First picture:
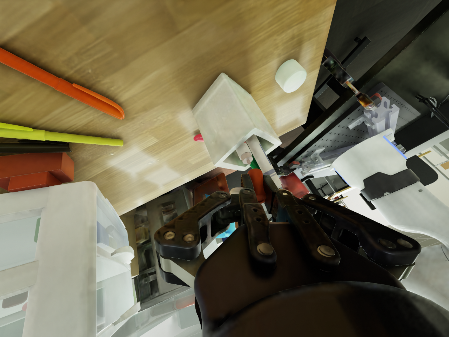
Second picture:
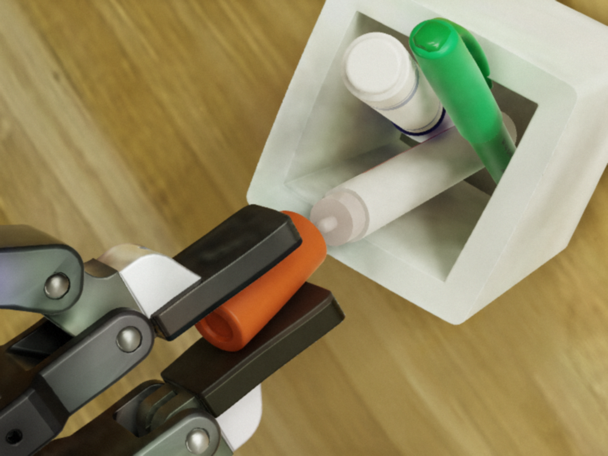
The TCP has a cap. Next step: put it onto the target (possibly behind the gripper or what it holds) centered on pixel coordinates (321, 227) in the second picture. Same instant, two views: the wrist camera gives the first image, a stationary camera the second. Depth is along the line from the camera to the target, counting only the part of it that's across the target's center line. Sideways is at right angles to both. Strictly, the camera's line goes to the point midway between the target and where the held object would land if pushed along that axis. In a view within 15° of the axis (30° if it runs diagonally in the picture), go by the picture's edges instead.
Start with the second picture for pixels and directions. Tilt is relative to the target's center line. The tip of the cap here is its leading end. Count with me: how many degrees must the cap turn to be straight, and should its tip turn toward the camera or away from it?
23 degrees, away from the camera.
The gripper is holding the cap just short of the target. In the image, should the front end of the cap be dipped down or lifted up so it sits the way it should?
down
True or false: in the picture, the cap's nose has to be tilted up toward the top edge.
False
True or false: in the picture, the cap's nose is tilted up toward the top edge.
True
